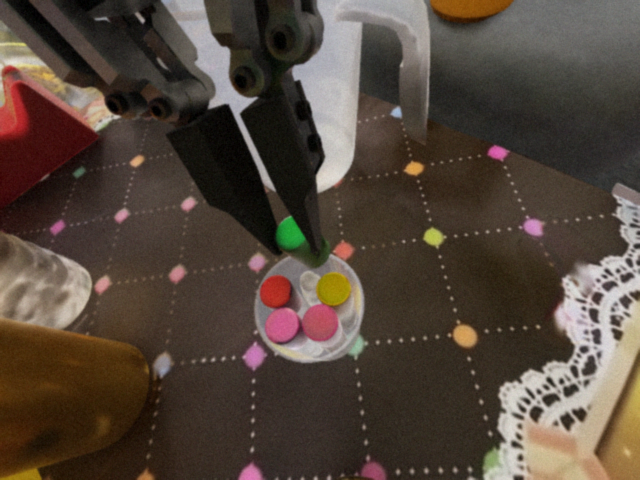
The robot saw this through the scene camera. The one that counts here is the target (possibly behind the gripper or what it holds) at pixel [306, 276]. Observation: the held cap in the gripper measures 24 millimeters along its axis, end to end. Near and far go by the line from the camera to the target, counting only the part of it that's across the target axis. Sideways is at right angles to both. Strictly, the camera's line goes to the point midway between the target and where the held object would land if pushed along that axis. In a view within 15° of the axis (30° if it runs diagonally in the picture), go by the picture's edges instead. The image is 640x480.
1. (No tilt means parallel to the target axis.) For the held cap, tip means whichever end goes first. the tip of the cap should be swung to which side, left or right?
left
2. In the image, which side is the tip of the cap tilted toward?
Right
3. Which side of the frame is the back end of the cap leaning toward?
Left
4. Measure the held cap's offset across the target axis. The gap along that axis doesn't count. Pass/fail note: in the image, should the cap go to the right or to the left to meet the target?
To the left
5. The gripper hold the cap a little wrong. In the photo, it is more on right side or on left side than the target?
Right side
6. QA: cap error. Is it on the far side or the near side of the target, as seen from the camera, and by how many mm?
Far side, 3.1 mm
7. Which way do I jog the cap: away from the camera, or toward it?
toward
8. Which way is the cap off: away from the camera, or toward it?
away
